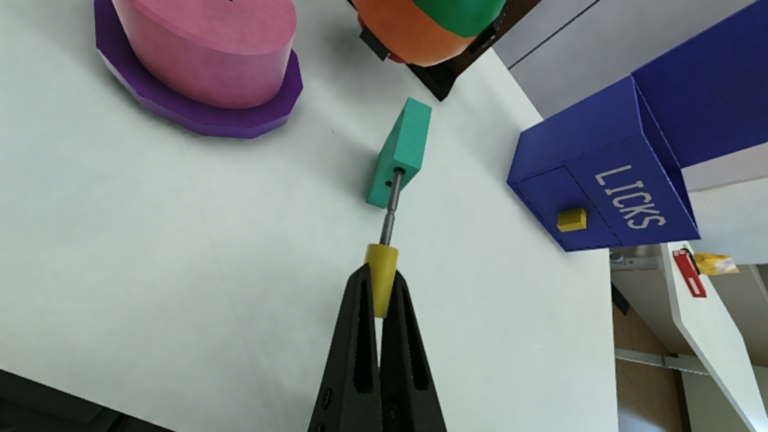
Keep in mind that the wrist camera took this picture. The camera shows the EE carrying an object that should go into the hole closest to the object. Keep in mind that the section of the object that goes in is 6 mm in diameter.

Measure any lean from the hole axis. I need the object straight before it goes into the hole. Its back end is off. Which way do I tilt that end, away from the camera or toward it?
Toward the camera.
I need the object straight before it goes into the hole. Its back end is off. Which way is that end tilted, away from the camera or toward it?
Away from the camera.
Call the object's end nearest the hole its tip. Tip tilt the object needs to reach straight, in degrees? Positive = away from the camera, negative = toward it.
+7°
